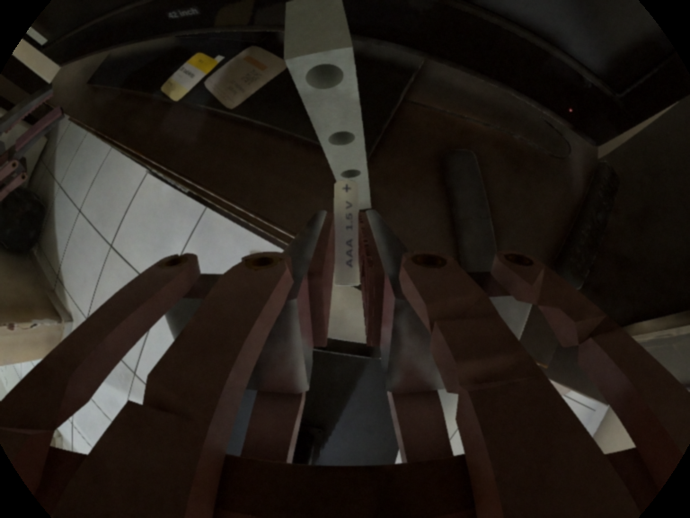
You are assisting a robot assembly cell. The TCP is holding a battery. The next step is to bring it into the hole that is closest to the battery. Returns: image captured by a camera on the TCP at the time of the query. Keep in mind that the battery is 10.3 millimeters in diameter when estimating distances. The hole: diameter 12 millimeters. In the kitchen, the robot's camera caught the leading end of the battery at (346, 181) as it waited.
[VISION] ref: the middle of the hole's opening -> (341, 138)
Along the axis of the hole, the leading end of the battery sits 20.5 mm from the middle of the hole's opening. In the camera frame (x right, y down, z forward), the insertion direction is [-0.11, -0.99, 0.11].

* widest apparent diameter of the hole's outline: 27 px
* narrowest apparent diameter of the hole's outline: 14 px
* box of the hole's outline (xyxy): [328, 131, 355, 145]
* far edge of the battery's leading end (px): (346, 186)
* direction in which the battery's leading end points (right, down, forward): [0.00, -0.99, 0.13]
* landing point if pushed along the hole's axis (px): (341, 141)

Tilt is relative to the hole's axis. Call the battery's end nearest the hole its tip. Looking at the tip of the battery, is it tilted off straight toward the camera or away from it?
Away

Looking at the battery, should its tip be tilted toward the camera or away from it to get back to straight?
toward

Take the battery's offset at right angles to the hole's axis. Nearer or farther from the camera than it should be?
farther

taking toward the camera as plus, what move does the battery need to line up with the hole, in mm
+2.5 mm

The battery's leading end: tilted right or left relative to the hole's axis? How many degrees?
6 deg right

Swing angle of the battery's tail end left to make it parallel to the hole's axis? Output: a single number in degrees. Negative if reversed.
-6
